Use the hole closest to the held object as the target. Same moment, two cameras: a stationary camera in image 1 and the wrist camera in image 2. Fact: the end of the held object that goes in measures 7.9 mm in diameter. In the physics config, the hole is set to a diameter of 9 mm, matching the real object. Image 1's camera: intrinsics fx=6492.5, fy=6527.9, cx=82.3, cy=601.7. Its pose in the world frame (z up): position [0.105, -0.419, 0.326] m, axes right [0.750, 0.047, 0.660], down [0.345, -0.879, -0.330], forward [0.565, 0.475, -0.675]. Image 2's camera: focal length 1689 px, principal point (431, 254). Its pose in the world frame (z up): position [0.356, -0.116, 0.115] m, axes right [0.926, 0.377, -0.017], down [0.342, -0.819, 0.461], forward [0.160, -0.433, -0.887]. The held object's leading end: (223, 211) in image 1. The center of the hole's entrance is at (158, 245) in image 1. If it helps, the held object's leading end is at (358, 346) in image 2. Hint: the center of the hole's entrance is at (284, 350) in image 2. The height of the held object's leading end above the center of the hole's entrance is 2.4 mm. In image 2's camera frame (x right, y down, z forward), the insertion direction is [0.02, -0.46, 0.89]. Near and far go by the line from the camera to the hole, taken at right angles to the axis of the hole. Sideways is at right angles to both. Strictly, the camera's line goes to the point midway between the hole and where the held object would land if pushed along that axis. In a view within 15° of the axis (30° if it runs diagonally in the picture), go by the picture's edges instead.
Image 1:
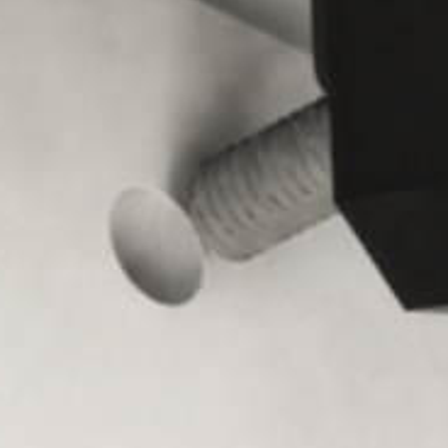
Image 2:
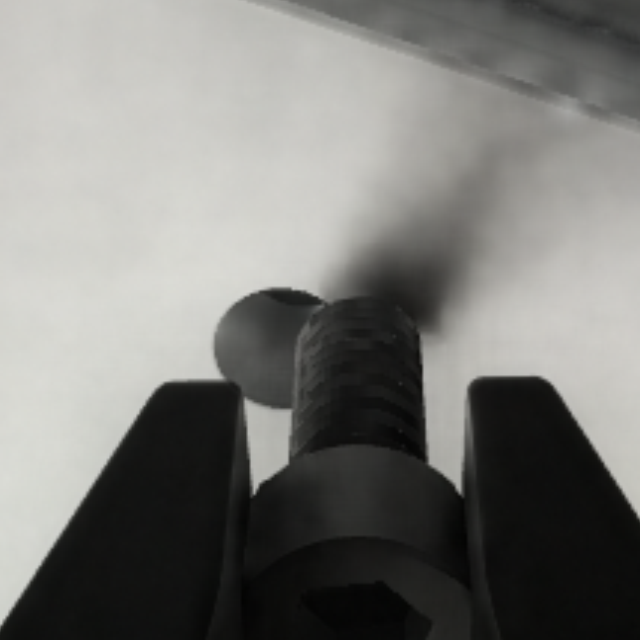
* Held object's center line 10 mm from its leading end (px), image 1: (321, 159)
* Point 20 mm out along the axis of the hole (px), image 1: (347, 140)
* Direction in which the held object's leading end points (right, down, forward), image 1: [-0.70, 0.33, 0.64]
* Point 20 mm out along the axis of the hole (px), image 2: (249, 536)
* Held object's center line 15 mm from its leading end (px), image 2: (358, 482)
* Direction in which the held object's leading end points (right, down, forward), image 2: [-0.04, -0.46, 0.89]
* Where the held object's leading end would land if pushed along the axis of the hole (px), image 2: (360, 327)
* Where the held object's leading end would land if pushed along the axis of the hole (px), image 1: (200, 224)
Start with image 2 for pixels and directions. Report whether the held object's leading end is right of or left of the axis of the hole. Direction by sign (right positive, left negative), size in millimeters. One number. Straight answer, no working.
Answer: 4.7
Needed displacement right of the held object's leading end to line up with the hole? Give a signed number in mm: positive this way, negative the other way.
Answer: -4.7
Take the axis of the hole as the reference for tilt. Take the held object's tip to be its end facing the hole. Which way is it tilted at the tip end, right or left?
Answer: left
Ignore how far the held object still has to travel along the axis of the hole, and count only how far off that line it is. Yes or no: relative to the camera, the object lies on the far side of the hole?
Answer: No
